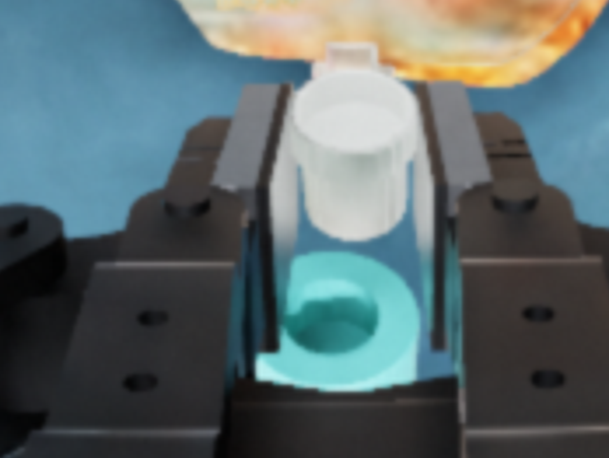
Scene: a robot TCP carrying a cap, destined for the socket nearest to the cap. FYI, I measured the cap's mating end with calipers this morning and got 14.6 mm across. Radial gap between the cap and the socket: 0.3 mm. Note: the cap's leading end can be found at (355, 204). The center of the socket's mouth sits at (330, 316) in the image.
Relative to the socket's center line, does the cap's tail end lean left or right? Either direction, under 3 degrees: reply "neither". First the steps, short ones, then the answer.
Leading end at (355, 204)
10 mm back along its center line: (354, 156)
If it were straight, that would be at (355, 156)
The difference has a component of 1.2 px left
At about 7.21 px/mm, that's 1.2 / 7.21 = 0.2 mm
Its tail end leans asin(0.2 / 10) = 1° that way, so its leading end points right
=> neither
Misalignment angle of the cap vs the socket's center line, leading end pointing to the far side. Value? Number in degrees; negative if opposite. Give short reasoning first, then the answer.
If it were straight, the cap would be seen about 43° from end-on
It's seen about 43° from end-on
Its tail end leans 43 - 43 = 0°
=> 0
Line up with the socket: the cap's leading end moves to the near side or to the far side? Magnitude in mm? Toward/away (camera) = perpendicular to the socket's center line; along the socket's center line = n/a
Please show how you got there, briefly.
Leading end at (355, 204), socket at (330, 316)
Gap along the axis ≈ 23.4 mm
Pushed straight in, it lands at (356, 302)
Its miss has a component of 13.6 px to the far side
Scale that way ≈ 4.92 px/mm
Offset = 13.6 / 4.92 = 2.8 mm
=> near side, 2.8 mm
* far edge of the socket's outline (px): (330, 278)
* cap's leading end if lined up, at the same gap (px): (327, 219)
